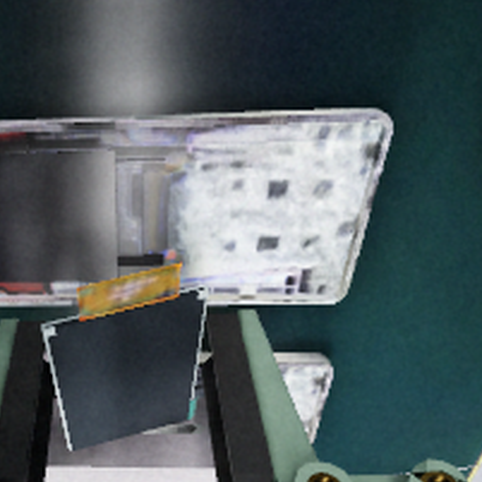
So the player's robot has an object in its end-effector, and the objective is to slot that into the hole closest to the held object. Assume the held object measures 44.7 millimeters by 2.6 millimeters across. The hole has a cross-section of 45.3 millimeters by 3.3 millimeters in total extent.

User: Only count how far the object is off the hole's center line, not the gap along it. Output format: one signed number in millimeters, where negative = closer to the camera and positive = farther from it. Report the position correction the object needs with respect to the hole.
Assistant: 2.5

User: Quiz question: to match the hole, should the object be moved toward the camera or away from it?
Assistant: Away from it

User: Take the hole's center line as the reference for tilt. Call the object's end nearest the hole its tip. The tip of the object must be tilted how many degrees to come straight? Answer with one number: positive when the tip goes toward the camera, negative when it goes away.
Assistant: -9°

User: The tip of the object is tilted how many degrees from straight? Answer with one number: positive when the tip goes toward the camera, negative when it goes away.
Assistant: +9°

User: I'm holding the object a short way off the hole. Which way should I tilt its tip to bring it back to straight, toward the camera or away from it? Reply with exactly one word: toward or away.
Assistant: away

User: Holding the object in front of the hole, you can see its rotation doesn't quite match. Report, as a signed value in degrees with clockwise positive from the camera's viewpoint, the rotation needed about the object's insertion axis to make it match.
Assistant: +18 degrees

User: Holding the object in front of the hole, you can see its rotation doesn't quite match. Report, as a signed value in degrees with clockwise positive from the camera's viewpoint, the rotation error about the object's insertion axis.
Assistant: -18 degrees

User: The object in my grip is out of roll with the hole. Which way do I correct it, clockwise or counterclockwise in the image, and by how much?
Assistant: Clockwise, by 18°.

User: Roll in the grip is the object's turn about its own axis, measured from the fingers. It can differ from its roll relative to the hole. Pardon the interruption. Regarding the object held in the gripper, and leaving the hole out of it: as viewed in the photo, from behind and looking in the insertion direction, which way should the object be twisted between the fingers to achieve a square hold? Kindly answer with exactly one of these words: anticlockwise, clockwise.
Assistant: clockwise
